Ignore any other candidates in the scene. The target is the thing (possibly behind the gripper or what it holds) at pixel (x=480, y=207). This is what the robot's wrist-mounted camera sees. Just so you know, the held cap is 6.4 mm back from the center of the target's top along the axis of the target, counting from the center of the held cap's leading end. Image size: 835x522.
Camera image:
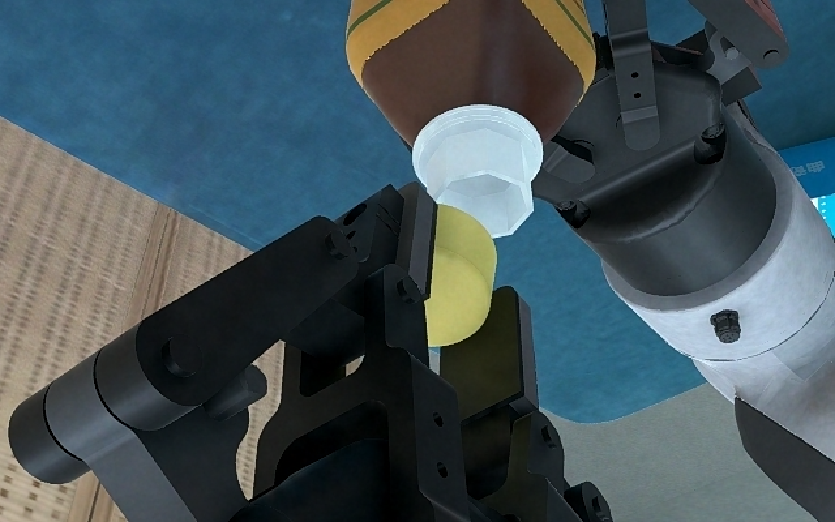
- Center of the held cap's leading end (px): (433, 254)
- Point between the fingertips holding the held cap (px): (438, 278)
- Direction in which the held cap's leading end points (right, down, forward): [0.15, -0.62, 0.77]
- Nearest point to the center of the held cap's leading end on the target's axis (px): (481, 227)
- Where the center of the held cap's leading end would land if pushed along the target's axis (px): (433, 234)
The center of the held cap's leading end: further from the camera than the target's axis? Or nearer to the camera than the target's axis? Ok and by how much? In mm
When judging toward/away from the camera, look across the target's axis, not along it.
9 mm further
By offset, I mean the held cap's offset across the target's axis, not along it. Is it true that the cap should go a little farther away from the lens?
No
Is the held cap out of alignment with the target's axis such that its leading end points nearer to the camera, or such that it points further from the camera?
Further
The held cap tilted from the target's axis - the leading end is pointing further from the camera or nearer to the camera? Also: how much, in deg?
12° further
